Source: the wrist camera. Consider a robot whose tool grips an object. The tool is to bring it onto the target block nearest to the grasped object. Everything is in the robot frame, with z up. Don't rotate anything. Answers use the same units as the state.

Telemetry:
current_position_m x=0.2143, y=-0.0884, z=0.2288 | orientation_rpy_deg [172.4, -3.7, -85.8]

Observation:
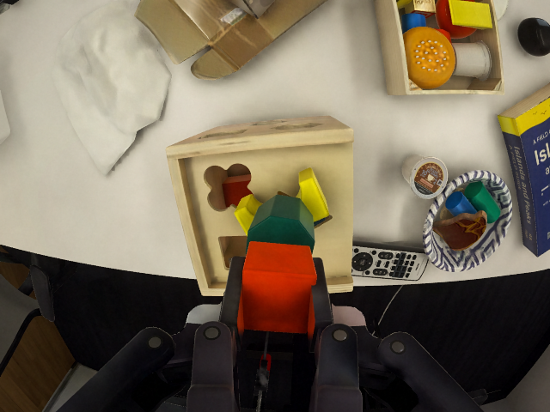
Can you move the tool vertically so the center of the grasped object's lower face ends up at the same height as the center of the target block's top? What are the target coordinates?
x=0.2143, y=-0.0884, z=0.2061
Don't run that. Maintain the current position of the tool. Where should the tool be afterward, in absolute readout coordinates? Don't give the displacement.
x=0.2143, y=-0.0884, z=0.2288
